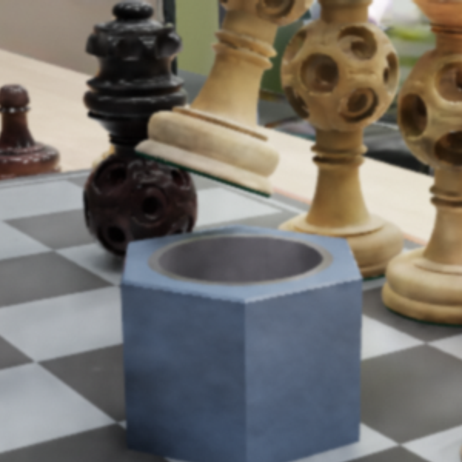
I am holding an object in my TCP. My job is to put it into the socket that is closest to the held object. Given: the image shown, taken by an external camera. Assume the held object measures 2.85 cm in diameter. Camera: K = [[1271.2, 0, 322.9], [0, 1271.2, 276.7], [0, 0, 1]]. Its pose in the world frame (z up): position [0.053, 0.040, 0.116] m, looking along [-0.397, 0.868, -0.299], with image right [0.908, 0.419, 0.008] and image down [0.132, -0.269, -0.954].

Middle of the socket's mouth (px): (240, 258)
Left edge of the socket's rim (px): (157, 259)
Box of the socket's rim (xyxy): [158, 236, 322, 282]
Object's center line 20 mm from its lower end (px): (233, 80)
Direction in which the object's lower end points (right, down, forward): [-0.31, 0.95, 0.04]
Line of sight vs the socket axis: 73°

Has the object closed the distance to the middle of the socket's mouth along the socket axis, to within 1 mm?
No
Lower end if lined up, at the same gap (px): (239, 195)
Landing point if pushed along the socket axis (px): (203, 235)

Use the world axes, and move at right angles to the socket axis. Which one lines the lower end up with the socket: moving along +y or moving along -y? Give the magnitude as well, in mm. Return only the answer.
-y, 10.5 mm

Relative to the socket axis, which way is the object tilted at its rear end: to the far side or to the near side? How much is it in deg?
Far side, 13°

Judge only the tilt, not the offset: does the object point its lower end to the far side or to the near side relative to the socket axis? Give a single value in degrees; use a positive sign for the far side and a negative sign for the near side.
-13

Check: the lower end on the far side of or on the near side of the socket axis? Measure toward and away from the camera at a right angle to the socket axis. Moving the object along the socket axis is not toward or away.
Far side

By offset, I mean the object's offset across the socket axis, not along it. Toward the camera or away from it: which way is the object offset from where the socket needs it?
Away

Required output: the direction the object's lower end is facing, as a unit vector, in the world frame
[-0.18, -0.35, -0.92]

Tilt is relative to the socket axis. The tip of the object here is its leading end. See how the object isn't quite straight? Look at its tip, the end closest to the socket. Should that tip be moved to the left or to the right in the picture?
Right

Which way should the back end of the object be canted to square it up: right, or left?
It should be canted left.

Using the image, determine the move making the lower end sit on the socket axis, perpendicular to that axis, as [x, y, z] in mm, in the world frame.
[14.0, -10.5, 0.0]
